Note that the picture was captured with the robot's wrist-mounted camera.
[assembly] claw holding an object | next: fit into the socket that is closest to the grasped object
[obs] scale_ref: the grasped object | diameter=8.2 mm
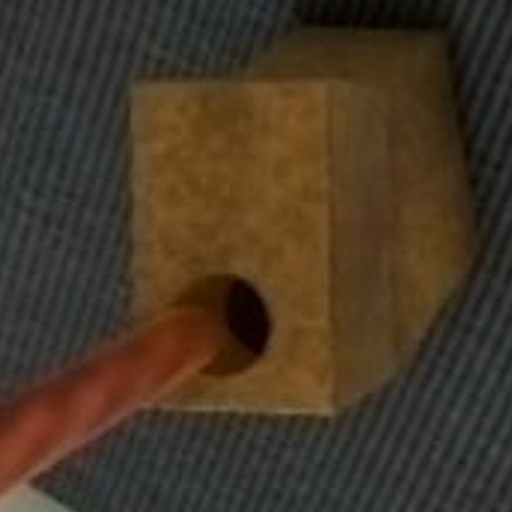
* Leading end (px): [190, 336]
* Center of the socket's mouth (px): [219, 324]
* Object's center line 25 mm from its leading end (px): [131, 371]

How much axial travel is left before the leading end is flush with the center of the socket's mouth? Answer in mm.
Unclear when looking along the axis: about 1 to 29 mm. A look from the side would help.
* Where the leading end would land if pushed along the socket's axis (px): [204, 332]
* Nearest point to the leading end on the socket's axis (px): [205, 329]

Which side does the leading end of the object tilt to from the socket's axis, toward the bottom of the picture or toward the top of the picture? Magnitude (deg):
Up, 5°

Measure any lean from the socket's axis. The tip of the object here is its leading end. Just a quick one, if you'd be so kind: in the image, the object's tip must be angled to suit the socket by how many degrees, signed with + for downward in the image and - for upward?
+5°

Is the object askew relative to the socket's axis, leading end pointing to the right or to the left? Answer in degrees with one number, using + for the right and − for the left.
2

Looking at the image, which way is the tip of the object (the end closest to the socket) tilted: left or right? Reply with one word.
right

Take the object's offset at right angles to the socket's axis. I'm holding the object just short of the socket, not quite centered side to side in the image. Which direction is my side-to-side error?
Leftward.

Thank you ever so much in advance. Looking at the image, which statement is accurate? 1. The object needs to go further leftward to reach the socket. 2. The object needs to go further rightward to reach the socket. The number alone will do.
2
